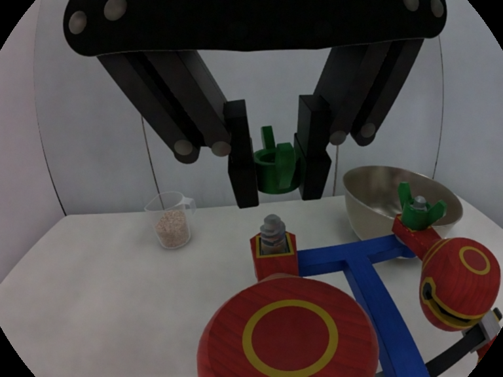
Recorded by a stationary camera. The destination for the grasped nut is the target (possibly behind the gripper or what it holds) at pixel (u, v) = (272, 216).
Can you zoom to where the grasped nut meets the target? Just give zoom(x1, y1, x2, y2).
zoom(190, 90, 330, 230)
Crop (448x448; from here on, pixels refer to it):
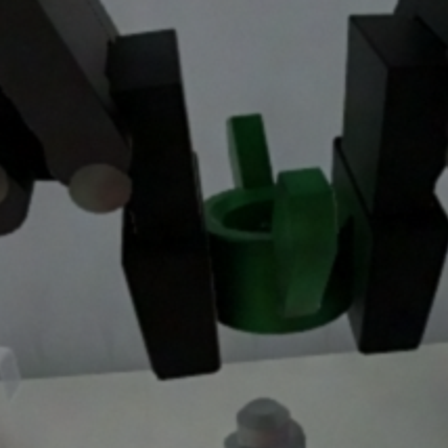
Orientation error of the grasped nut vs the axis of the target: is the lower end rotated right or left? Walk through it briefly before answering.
Lower end at (278, 296)
10 mm back along its center line: (273, 216)
If it were straight, that would be at (276, 213)
The difference has a component of 2.8 px left
At about 9.06 px/mm, that's 2.8 / 9.06 = 0.3 mm
Its back end leans asin(0.3 / 10) = 2° that way, so its lower end points right
Answer: Right
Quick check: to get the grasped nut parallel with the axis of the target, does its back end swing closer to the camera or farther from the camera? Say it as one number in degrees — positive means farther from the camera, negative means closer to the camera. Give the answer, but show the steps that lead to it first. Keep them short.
If it were straight, the grasped nut would be seen about 67° from end-on
It's seen about 61° from end-on
Its back end leans 67 - 61 = 6° closer to the camera, so its lower end points farther from the camera
Answer: 6
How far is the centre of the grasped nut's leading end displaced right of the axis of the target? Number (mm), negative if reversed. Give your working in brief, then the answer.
Lower end at (278, 296), target at (263, 406)
Gap along the axis ≈ 15.3 mm
Pushed straight on, it lands at (279, 407)
Its miss has a component of 16.7 px right
Scale that way ≈ 7.8 px/mm
Offset = 16.7 / 7.8 = 2.1 mm
Answer: 2.1
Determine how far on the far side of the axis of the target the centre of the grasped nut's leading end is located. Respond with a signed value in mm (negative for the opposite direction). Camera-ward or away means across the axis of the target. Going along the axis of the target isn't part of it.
-0.4
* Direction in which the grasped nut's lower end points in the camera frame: [0.11, 0.86, 0.49]
